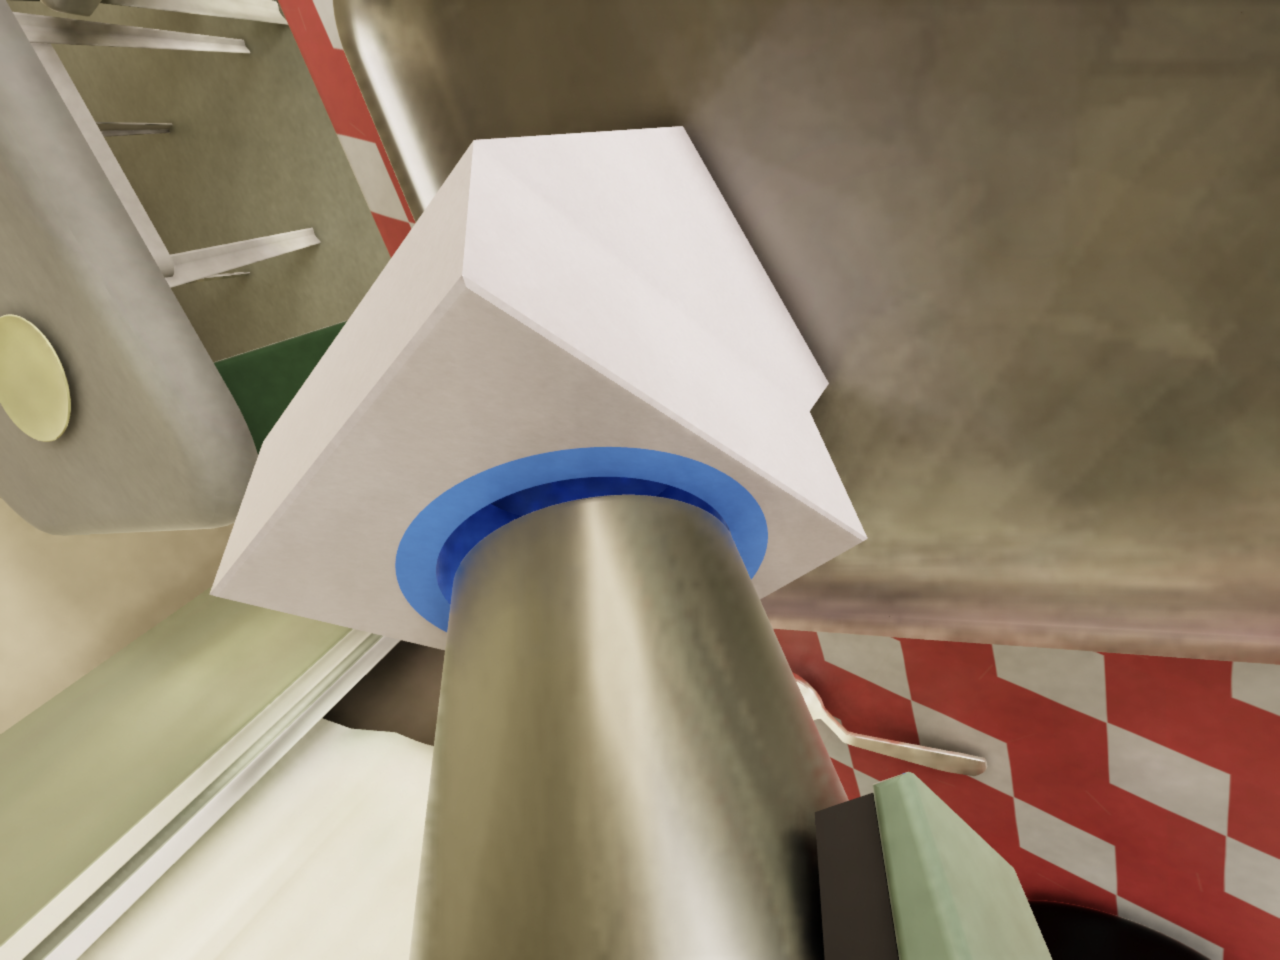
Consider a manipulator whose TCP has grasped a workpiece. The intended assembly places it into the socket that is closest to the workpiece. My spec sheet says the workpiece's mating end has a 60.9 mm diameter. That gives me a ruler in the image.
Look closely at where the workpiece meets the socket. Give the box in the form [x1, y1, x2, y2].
[310, 190, 1080, 960]
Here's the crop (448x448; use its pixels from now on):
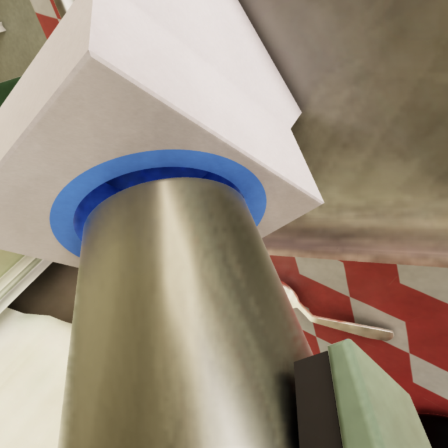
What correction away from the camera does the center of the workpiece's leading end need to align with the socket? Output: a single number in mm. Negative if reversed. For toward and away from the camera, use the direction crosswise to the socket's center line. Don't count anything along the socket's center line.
10.1
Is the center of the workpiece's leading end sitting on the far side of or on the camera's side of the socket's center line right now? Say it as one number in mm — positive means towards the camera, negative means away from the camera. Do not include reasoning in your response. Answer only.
10.1
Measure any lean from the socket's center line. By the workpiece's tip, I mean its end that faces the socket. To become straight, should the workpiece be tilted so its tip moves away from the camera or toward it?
It should be tilted so its tip moves away from the camera.
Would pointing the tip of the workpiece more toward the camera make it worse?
Yes
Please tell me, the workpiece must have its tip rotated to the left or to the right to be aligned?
To the right.
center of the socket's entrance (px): (162, 222)
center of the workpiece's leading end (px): (167, 226)
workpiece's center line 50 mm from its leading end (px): (195, 401)
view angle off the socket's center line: 58°
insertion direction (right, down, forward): [-0.14, -0.76, 0.64]
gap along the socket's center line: 7.8 mm
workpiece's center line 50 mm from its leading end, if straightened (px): (187, 401)
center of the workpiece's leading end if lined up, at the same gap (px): (164, 241)
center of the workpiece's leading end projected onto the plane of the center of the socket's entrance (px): (165, 206)
